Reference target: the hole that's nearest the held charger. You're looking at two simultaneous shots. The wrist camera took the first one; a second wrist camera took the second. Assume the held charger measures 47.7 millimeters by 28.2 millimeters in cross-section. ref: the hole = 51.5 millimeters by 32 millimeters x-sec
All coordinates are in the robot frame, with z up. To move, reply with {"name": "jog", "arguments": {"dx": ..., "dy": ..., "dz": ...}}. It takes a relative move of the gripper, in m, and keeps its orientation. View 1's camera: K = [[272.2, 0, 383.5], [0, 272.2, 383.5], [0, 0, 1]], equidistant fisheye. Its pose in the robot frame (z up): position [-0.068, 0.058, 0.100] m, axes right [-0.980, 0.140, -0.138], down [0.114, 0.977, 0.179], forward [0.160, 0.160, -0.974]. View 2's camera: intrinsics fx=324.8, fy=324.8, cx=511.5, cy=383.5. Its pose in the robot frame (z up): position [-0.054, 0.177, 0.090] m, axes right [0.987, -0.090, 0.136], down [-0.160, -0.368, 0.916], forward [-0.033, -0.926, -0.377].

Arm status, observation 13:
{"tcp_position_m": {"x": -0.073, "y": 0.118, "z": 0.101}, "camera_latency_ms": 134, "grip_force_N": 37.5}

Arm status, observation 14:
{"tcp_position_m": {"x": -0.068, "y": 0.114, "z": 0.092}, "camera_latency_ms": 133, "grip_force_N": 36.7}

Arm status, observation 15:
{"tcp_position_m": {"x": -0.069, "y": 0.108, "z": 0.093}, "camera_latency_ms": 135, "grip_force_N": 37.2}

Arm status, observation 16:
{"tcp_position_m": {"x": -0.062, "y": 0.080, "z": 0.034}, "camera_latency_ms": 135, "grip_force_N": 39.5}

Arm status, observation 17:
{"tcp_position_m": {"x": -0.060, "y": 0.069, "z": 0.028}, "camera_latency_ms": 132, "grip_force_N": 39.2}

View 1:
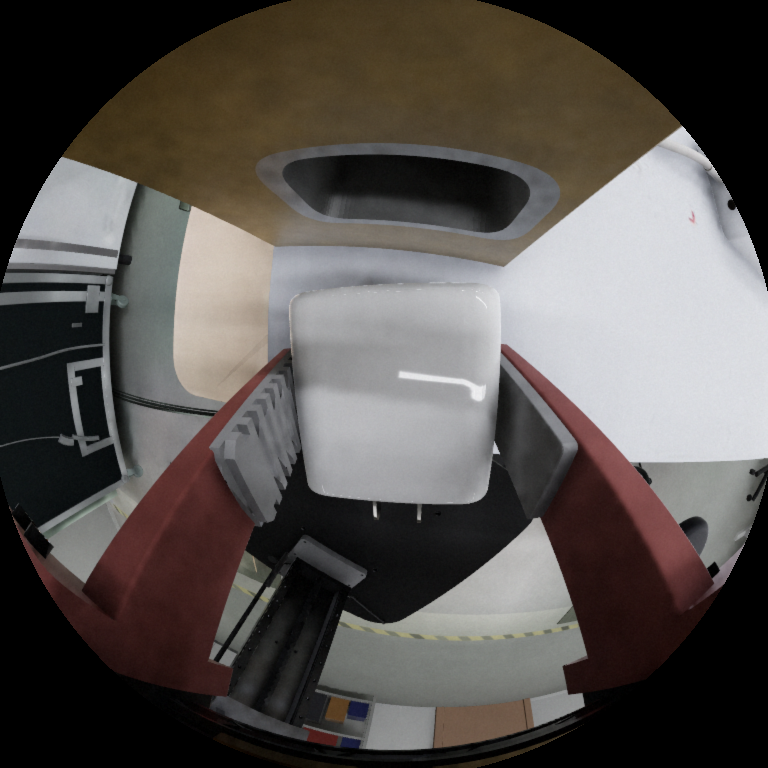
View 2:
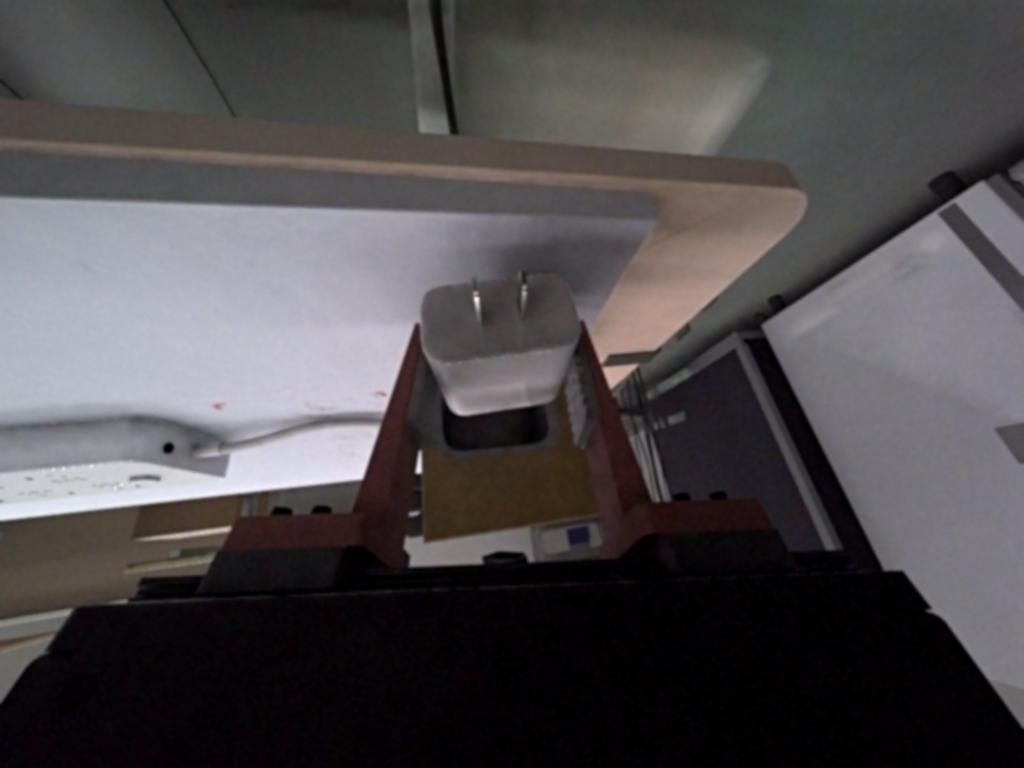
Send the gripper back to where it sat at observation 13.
{"name": "jog", "arguments": {"dx": -0.013, "dy": 0.049, "dz": 0.073}}
